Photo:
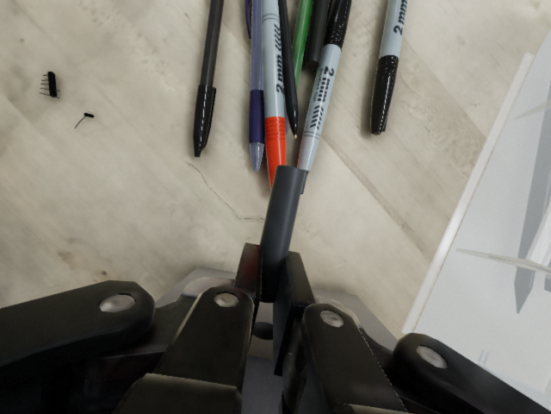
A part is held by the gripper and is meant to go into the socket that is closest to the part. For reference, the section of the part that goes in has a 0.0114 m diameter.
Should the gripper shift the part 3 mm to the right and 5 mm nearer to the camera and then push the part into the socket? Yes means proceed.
No. That move goes the wrong way. Shift the part 3 mm to the right and 5 mm further from the camera. Then slide it straight in.
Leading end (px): (263, 296)
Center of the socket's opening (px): (264, 330)
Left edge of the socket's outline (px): (249, 327)
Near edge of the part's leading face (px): (262, 302)
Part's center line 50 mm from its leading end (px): (291, 167)
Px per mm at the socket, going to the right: 2.5
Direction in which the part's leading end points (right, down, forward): [-0.21, 0.98, 0.00]
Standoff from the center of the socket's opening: 15 mm
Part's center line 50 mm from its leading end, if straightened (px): (288, 167)
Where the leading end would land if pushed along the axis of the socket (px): (256, 335)
